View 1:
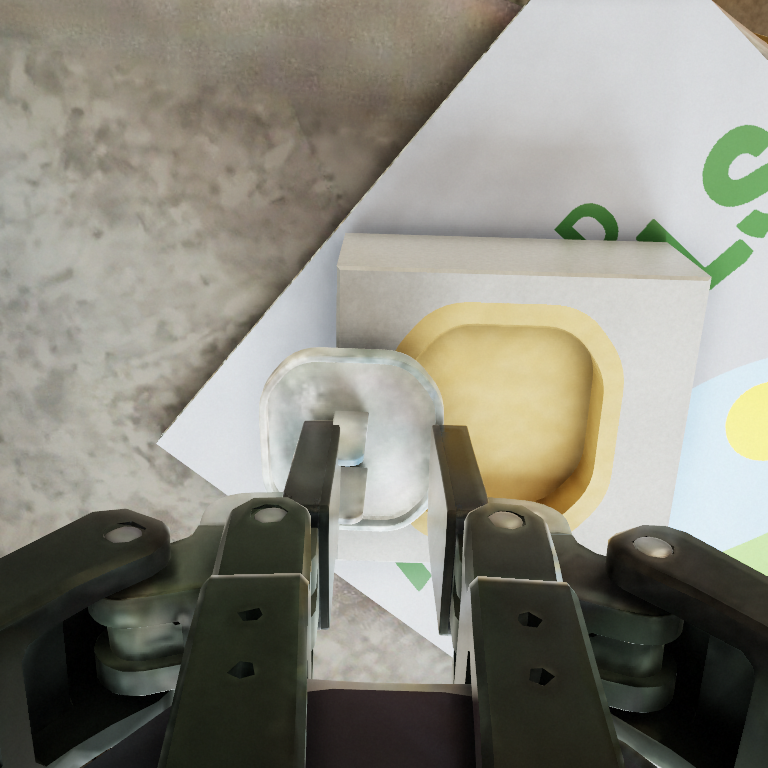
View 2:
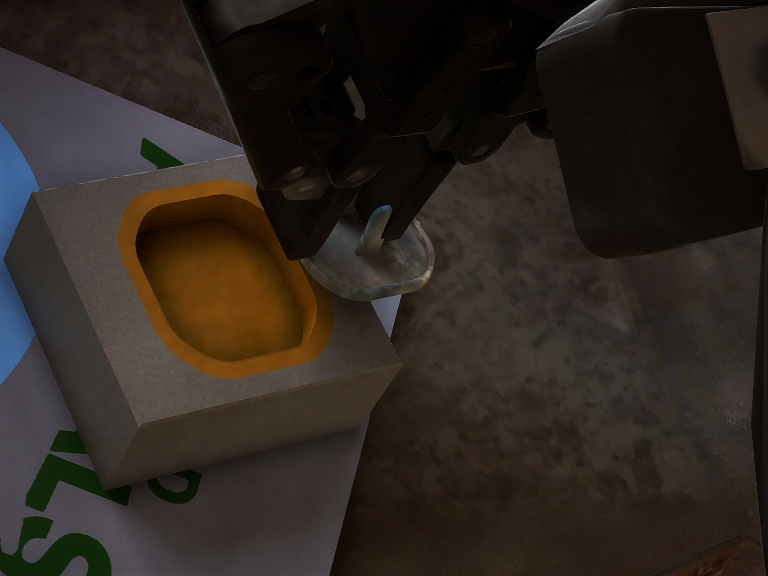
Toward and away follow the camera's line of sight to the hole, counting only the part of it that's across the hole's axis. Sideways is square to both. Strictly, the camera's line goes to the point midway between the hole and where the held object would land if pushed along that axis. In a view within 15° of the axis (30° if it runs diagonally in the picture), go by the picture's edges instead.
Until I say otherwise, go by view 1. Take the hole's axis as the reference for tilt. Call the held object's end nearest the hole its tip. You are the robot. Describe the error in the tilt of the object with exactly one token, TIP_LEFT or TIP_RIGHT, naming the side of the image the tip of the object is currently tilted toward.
TIP_RIGHT
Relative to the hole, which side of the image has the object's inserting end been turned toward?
Right
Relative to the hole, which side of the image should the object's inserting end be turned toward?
Left
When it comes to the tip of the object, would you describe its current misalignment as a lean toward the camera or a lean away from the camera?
Toward
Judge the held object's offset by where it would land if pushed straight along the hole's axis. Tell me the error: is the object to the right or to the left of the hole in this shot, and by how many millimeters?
To the left, 29.2 millimeters
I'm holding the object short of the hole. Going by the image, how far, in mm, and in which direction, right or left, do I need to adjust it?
29.2 mm, right
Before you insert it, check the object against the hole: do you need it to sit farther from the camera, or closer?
Farther
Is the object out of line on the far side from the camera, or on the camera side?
On the camera side, 5.6 mm.
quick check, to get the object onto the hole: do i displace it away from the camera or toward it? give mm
away from the camera, 5.6 mm
